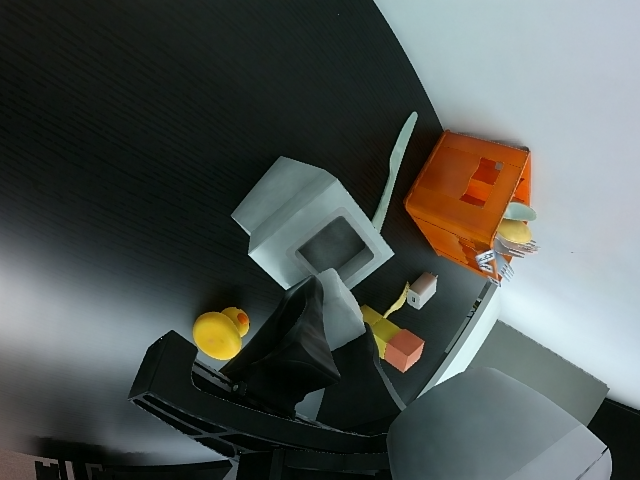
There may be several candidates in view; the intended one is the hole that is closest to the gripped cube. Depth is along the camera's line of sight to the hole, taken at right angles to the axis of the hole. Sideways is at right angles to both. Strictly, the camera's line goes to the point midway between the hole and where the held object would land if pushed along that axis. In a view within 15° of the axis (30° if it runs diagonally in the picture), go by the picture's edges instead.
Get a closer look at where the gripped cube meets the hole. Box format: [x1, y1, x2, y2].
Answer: [250, 180, 450, 380]
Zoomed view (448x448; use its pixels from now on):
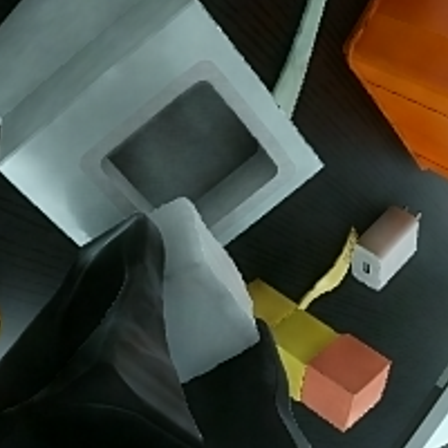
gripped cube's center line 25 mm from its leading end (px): (175, 326)
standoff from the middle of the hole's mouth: 8 mm
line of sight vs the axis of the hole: 28.3°

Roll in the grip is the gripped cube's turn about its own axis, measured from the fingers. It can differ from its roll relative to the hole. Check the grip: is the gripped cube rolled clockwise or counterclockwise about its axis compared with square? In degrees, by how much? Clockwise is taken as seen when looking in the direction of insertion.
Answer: clockwise, 9.5°
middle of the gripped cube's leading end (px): (162, 264)

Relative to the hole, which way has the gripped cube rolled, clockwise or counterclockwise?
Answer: clockwise

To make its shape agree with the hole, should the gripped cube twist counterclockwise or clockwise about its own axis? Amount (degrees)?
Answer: counterclockwise, 7.4°
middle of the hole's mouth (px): (192, 168)

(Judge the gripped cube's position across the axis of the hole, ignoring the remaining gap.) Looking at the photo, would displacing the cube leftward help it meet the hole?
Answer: No

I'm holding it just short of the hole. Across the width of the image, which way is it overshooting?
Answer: To the left.
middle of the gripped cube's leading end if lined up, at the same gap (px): (199, 181)

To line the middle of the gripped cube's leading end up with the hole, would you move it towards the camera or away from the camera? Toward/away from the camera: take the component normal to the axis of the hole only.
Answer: towards

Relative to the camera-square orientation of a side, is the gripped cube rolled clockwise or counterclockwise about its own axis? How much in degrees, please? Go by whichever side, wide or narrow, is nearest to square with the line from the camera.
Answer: counterclockwise, 20.8°
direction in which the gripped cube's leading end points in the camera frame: [-0.12, -0.42, 0.90]
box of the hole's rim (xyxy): [94, 73, 282, 251]
